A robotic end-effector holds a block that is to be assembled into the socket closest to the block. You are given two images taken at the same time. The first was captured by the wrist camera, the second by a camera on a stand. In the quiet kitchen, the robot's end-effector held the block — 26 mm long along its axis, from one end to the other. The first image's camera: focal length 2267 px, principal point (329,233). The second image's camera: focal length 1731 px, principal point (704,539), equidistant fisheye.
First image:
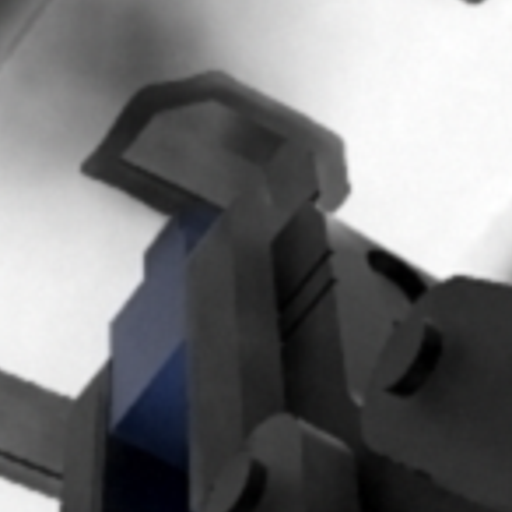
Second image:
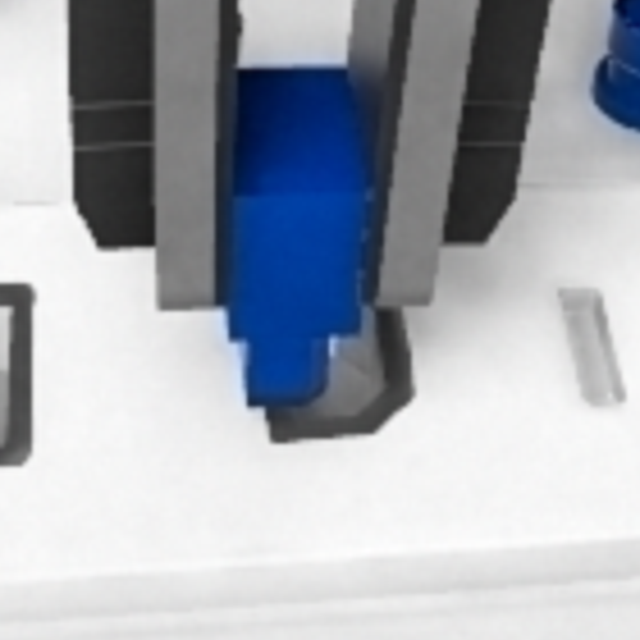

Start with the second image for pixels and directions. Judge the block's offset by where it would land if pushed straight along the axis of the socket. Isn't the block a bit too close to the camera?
Yes
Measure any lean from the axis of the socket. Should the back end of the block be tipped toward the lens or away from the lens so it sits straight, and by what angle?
Toward the lens, 8°
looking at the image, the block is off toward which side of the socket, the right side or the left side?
the left side
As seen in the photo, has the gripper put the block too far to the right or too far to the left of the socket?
It has put it too far to the left.
